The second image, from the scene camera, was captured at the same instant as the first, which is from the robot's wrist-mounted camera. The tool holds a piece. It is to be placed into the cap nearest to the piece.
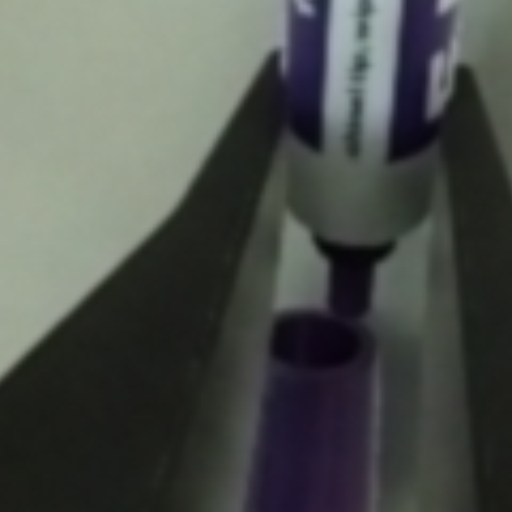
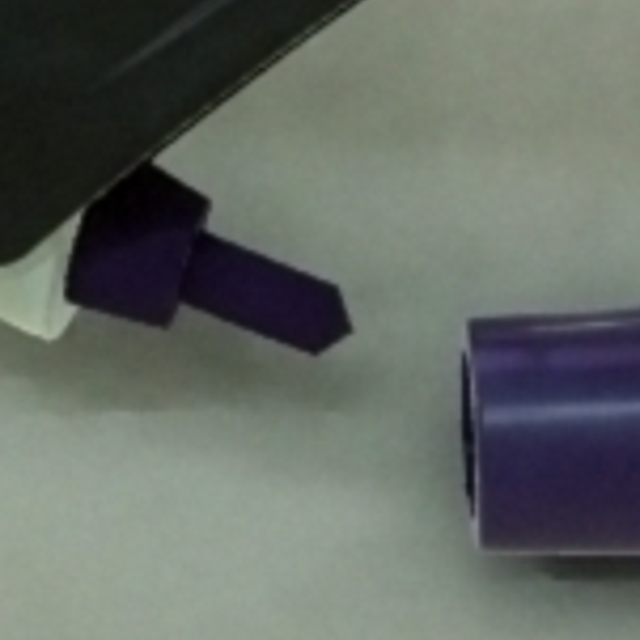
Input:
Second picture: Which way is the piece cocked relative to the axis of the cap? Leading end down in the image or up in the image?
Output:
down
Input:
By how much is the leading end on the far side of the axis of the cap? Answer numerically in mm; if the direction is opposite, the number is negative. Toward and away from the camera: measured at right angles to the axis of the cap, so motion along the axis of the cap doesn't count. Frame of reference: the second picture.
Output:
1.8
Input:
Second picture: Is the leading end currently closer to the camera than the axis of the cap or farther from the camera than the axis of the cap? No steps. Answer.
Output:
farther
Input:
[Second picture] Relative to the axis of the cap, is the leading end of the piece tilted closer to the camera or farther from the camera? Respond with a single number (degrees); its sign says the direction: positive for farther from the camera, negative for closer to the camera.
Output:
6.6
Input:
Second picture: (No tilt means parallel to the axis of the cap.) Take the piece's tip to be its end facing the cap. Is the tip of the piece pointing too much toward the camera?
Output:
No
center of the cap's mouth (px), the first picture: [312, 341]
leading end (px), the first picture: [348, 313]
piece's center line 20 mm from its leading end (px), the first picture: [359, 180]
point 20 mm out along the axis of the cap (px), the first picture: [327, 178]
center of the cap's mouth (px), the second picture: [467, 434]
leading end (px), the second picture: [354, 331]
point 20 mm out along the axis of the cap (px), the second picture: [168, 428]
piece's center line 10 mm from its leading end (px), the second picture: [216, 276]
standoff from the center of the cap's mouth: 7.4 mm
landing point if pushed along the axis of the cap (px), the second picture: [461, 333]
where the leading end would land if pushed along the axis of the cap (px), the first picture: [342, 374]
